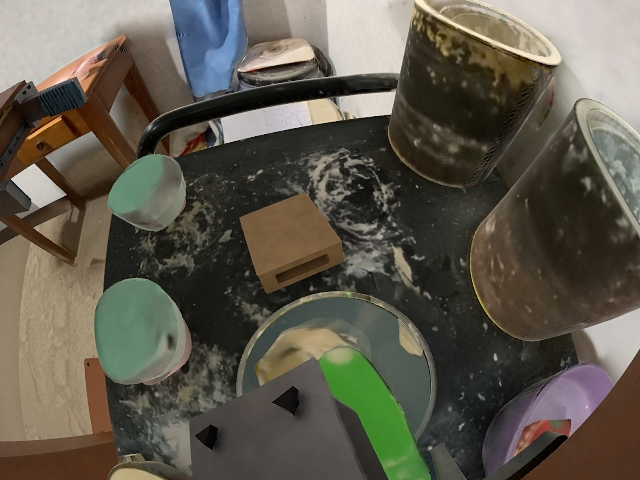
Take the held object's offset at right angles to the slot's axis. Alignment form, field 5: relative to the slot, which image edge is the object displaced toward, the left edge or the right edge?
Left edge
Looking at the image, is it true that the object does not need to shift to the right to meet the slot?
No
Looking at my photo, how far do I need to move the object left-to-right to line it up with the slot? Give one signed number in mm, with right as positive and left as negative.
+5 mm
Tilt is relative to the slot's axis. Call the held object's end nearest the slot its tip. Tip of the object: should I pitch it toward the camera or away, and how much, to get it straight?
Away, 9°
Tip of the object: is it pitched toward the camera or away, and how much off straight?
Toward, 9°
